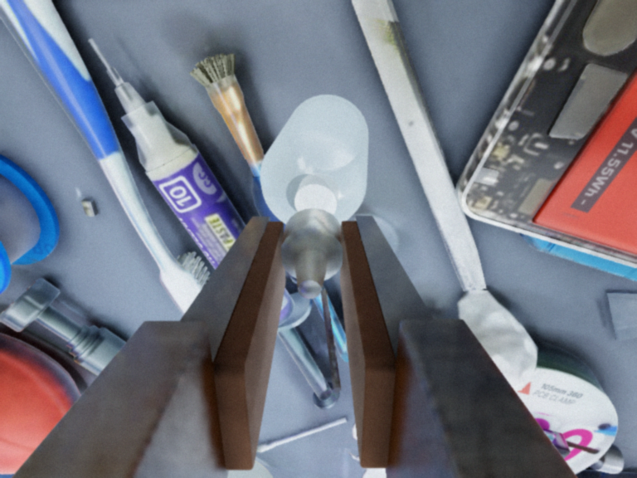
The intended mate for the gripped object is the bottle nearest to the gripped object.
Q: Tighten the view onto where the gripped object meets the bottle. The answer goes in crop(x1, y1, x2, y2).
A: crop(190, 170, 410, 390)
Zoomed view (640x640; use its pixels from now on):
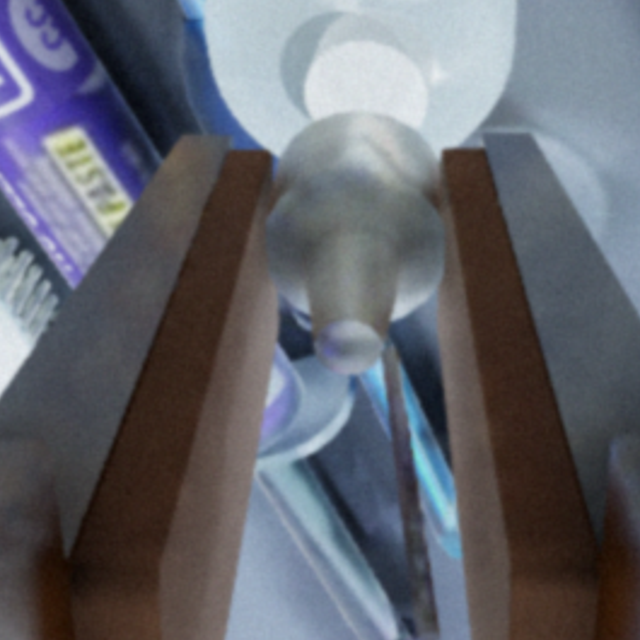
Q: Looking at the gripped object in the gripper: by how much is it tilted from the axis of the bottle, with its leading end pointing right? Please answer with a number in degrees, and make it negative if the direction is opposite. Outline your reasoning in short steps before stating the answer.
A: Leading end at (359, 188)
30 mm back along its center line: (339, 466)
If it were straight, that would be at (291, 484)
The difference has a component of 42.5 px right
At about 18.83 px/mm, that's 42.5 / 18.83 = 2.3 mm
Its back end leans asin(2.3 / 30) = 4° that way, so its leading end points left
Answer: -4
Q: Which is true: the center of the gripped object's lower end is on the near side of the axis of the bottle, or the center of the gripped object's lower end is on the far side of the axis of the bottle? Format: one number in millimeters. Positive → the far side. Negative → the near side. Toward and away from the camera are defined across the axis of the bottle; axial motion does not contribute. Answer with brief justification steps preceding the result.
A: Leading end at (359, 188), bottle at (365, 97)
Gap along the axis ≈ 5.2 mm
Pushed straight on, it lands at (367, 153)
Its miss has a component of 53.9 px to the far side
Scale that way ≈ 11.06 px/mm
Offset = 53.9 / 11.06 = 4.9 mm
Answer: +4.9
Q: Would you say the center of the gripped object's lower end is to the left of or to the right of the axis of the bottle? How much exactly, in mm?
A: right, 1.1 mm
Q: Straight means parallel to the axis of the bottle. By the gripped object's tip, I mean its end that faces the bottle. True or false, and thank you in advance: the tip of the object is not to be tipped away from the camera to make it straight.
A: True
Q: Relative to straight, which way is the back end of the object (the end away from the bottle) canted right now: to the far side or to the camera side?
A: Camera side
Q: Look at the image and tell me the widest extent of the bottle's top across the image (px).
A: 124 px
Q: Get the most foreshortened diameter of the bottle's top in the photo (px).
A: 109 px
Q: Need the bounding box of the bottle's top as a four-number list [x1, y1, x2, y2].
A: [303, 40, 427, 151]
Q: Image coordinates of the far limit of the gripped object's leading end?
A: (342, 257)
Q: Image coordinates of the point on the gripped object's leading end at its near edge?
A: (377, 112)
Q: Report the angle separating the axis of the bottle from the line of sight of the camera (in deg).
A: 28 degrees
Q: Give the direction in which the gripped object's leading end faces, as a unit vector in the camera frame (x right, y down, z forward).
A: [0.02, -0.50, 0.87]
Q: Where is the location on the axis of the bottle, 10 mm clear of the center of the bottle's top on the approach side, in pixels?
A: (349, 163)
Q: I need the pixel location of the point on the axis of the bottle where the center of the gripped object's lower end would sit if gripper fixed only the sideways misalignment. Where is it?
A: (357, 130)
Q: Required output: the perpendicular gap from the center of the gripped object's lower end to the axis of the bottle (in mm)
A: 5.0 mm
